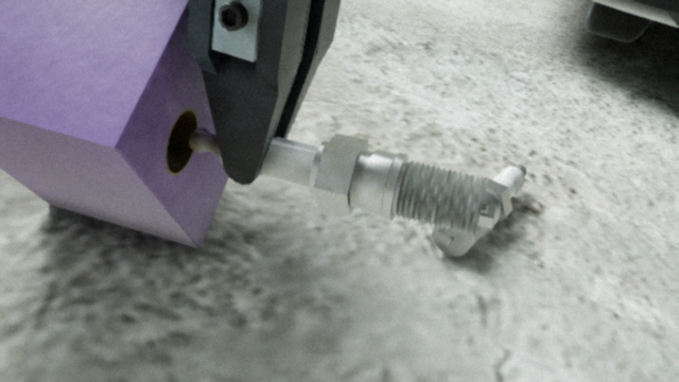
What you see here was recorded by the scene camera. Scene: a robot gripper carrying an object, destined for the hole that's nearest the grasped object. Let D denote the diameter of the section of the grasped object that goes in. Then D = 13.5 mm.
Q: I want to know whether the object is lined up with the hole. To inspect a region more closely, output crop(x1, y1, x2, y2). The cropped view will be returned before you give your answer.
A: crop(110, 10, 390, 290)
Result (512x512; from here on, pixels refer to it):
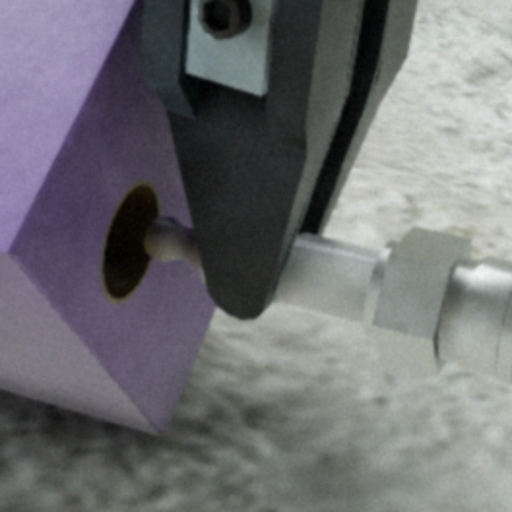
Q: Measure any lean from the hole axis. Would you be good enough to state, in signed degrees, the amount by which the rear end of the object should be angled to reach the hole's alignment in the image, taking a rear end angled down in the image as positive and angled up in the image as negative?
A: +2°
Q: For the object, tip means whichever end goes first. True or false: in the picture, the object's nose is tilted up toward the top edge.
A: False
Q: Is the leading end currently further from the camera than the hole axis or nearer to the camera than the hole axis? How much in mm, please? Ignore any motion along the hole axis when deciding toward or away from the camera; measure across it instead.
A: further, 3.7 mm
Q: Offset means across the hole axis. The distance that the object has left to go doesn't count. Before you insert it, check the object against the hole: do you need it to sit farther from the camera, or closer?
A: Closer
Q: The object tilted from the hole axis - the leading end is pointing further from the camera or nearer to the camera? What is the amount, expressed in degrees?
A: further, 7 degrees
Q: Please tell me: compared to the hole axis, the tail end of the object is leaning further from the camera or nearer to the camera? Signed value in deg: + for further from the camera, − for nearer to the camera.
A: -7
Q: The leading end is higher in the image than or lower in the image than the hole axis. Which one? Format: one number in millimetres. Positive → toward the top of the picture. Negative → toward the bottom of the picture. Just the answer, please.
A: +1.6
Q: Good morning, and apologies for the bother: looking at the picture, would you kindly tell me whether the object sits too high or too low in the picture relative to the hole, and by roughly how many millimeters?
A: Too high, by 1.6 mm
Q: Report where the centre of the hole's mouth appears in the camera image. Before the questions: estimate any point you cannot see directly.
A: (132, 242)
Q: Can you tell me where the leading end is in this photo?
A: (154, 236)
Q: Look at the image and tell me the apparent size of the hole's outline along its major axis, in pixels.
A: 118 px
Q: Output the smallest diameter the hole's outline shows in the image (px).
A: 48 px
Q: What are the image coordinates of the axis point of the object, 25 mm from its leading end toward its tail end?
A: (319, 275)
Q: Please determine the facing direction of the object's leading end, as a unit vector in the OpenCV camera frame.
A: [-0.94, -0.23, 0.23]
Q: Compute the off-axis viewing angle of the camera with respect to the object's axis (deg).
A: 61 degrees
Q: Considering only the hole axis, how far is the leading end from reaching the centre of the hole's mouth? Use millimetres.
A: 1.4 mm
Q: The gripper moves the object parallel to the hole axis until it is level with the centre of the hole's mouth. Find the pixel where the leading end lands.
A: (145, 233)
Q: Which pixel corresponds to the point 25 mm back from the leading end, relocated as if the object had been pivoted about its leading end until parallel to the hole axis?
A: (324, 282)
